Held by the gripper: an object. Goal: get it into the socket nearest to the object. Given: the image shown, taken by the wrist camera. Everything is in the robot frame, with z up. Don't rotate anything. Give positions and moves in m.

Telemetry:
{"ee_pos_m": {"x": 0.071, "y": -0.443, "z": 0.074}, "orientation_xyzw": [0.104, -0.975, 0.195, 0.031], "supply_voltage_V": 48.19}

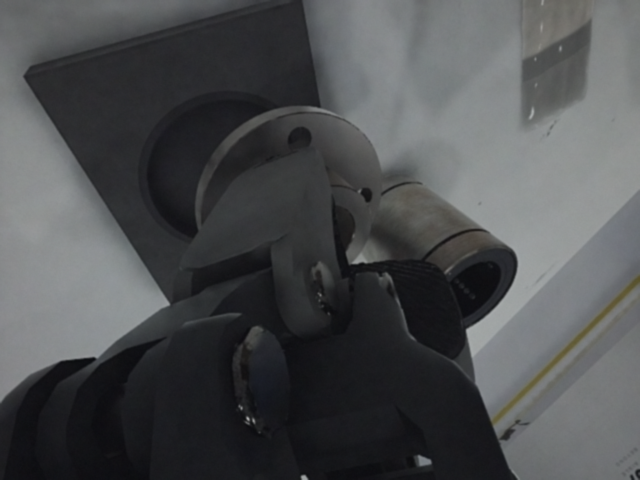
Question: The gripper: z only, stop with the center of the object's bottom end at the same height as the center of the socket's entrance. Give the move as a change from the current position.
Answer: {"x": 0.000, "y": 0.000, "z": -0.046}
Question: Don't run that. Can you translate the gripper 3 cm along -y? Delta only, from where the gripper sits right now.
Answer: {"x": 0.000, "y": -0.030, "z": 0.000}
